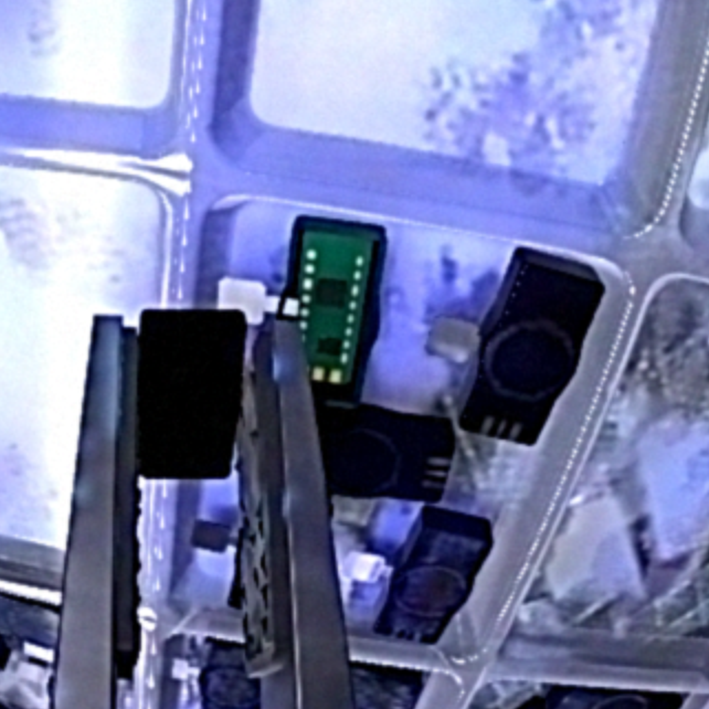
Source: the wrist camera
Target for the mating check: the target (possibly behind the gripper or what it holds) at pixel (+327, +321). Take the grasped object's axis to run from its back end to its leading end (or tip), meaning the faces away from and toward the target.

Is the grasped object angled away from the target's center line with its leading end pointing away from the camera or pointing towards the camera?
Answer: towards

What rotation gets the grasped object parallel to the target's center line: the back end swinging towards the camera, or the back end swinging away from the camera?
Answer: towards

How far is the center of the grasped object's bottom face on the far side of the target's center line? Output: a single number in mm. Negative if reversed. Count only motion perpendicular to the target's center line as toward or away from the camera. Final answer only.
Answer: 8.6

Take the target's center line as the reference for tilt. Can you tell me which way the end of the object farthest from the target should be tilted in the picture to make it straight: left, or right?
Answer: Left

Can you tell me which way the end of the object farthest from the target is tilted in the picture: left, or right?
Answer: Right

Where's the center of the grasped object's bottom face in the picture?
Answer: (188, 396)

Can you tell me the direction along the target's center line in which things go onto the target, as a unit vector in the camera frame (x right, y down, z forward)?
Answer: [0.16, -0.51, 0.85]

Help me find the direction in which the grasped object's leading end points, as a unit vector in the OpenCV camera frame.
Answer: [-0.06, -0.63, 0.77]

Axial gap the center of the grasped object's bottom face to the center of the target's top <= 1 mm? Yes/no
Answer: no

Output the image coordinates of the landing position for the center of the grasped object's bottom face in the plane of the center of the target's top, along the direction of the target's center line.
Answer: (207, 339)
